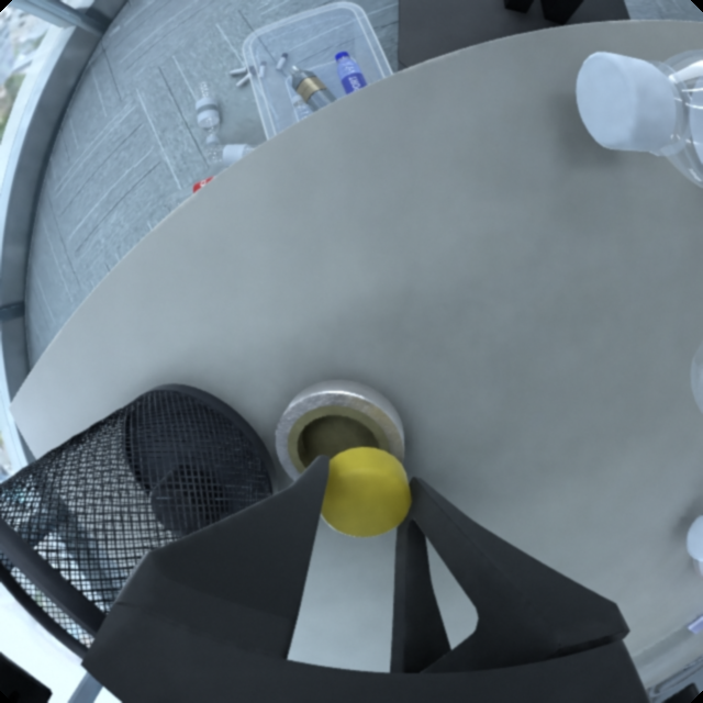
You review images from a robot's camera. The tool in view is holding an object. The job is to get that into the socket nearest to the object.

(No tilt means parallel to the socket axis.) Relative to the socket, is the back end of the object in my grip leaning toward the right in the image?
Yes

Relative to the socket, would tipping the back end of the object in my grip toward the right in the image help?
No

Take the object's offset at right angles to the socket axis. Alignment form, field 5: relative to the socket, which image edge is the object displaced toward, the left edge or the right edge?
Right edge

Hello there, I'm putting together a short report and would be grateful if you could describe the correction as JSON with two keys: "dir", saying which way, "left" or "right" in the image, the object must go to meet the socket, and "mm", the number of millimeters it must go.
{"dir": "left", "mm": 11.0}

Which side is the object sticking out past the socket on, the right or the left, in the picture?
right

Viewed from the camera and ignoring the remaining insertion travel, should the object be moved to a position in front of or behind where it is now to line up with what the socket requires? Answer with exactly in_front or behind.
in_front

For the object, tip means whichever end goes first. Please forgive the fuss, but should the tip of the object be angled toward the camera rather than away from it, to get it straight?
Yes

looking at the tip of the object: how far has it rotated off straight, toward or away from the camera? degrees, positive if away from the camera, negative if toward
+4°

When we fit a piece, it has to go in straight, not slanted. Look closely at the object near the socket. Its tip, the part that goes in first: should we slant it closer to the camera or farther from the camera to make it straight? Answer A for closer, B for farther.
A
